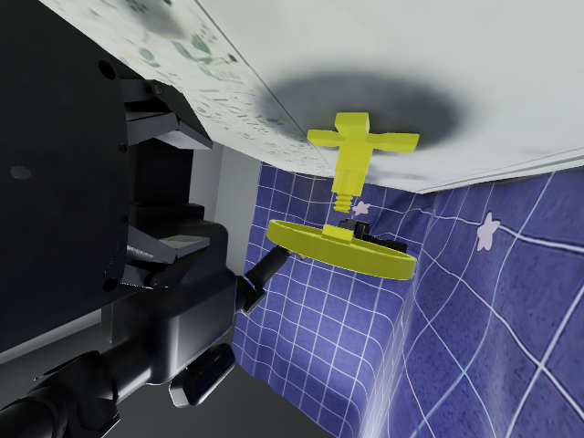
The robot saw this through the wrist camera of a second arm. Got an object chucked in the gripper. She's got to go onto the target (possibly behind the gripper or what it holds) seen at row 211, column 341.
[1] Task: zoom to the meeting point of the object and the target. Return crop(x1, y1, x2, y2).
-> crop(300, 190, 400, 290)
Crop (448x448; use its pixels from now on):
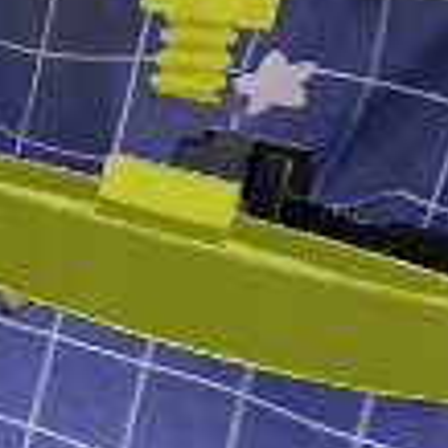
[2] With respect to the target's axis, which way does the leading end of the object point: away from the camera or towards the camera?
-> away
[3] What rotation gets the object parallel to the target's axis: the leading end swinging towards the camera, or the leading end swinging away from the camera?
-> towards
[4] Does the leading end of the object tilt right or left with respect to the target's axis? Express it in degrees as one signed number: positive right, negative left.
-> 1
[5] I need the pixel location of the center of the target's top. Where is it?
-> (187, 95)
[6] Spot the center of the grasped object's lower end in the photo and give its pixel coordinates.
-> (173, 167)
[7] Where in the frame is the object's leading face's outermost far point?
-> (173, 167)
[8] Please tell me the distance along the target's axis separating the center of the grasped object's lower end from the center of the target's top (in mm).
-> 24
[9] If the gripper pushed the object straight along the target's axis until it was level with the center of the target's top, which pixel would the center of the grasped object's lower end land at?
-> (190, 95)
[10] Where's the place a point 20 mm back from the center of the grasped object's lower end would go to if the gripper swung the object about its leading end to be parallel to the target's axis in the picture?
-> (159, 227)
